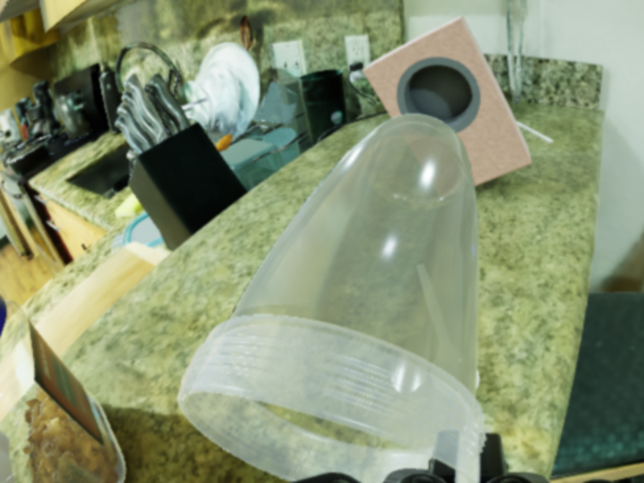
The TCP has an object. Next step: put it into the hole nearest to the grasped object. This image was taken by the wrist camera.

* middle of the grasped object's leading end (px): [417, 159]
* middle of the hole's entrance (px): [438, 97]
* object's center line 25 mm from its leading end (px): [410, 180]
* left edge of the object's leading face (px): [369, 143]
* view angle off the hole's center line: 18°

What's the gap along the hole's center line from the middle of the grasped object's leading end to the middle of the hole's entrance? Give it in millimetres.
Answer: Unclear from this far: about 182 to 230 mm. A closer look would help.
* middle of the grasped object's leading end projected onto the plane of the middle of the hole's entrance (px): [446, 78]

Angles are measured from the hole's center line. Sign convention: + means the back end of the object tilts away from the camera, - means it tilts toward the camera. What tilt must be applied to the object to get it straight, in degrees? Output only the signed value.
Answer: -5

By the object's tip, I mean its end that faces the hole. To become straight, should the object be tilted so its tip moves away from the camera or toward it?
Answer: It should be tilted so its tip moves away from the camera.

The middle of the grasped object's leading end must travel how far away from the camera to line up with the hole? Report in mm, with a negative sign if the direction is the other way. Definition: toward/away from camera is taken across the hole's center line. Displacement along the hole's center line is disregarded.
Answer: 25.4

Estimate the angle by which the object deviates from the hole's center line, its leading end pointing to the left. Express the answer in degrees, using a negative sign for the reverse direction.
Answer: 0
